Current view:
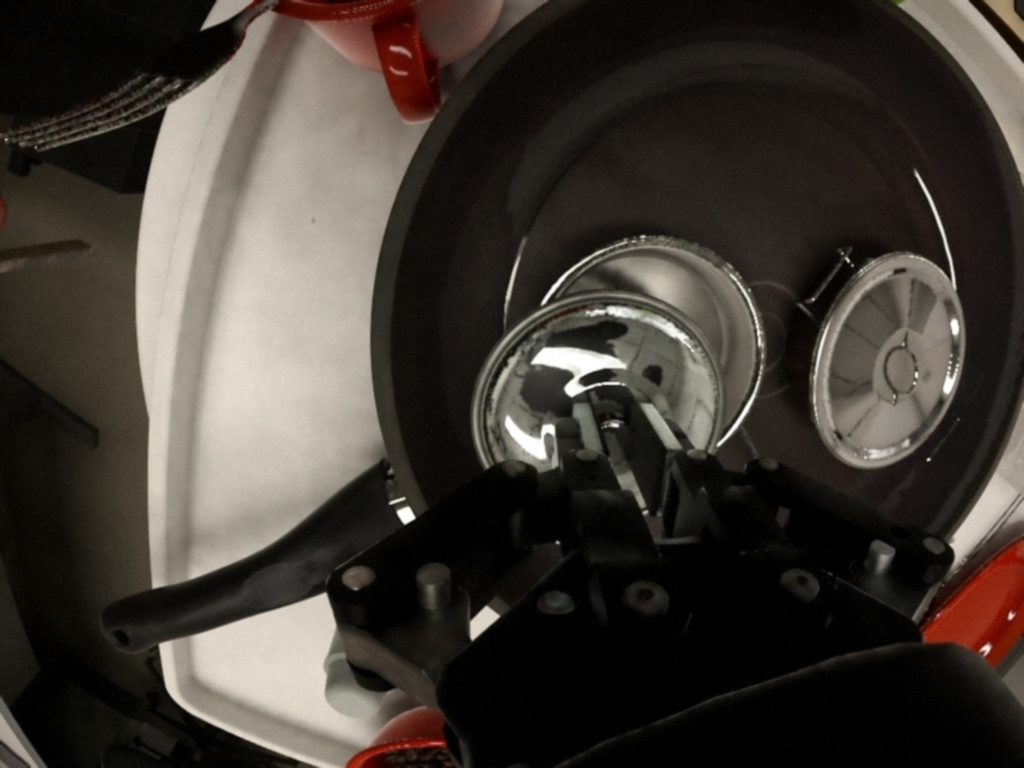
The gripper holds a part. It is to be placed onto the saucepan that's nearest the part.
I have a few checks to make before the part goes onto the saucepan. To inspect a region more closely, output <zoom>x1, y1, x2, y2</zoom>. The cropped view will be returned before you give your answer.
<zoom>370, 100, 970, 700</zoom>
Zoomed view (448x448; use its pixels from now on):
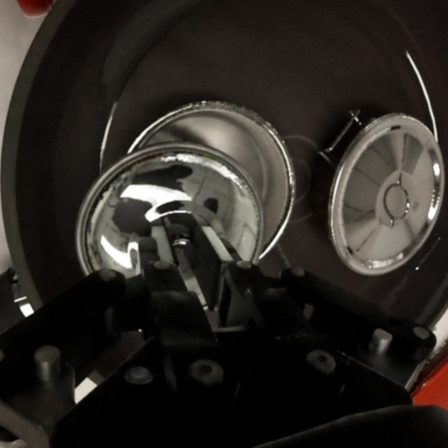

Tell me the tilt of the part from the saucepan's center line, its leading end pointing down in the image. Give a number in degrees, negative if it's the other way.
-2

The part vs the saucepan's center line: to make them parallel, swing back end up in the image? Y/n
Yes
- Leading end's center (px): (173, 237)
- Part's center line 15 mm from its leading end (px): (179, 251)
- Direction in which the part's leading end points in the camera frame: [0.00, -0.35, 0.94]
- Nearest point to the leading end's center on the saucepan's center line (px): (218, 206)
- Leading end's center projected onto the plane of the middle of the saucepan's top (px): (169, 227)
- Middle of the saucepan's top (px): (211, 198)
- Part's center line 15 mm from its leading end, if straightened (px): (179, 250)

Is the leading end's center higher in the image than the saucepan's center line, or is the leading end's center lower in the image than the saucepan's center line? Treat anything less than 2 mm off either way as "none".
Lower

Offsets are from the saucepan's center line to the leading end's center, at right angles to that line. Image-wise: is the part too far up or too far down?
Too far down
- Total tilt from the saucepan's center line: 2 degrees
